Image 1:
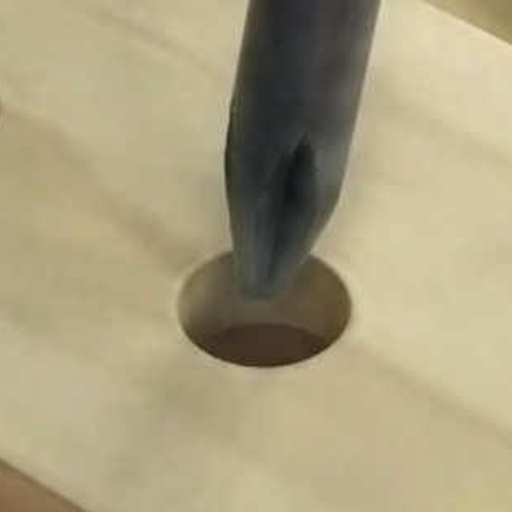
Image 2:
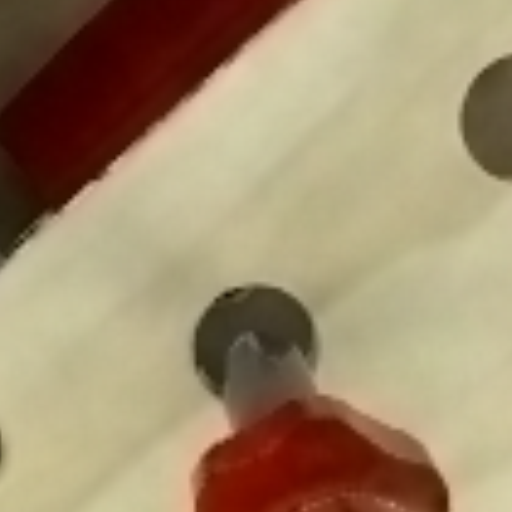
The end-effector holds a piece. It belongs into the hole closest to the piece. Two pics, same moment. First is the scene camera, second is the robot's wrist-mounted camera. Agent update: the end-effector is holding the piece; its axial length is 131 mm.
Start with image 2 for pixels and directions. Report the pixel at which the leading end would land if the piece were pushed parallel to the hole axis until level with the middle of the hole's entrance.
[251, 344]
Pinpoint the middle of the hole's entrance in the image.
[256, 347]
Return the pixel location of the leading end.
[253, 347]
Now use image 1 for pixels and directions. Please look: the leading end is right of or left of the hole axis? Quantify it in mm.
left, 0.3 mm
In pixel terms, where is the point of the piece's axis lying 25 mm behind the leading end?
[305, 48]
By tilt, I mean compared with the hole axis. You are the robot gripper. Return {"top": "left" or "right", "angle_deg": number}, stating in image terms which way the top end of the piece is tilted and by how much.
{"top": "right", "angle_deg": 8.4}
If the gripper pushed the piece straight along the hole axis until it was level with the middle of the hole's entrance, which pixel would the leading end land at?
[260, 309]
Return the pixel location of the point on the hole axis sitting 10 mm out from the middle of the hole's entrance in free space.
[263, 218]
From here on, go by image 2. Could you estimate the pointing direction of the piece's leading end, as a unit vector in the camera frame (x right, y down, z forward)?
[-0.01, -0.39, 0.92]
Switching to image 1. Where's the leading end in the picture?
[260, 289]
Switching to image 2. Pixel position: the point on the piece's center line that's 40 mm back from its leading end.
[294, 469]
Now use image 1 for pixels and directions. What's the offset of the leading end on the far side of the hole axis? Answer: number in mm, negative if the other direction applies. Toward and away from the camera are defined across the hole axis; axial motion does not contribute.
-0.6
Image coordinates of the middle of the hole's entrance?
[263, 304]
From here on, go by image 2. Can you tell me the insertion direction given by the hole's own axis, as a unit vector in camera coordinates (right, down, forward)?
[0.05, -0.24, 0.97]
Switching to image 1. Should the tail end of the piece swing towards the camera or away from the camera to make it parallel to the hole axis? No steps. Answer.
towards
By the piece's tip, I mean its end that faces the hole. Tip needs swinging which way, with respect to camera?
Away from the camera.
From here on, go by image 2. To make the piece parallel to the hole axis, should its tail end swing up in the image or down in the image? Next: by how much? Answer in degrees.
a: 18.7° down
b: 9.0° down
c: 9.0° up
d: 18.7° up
c
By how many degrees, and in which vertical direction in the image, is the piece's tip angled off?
9.0° up
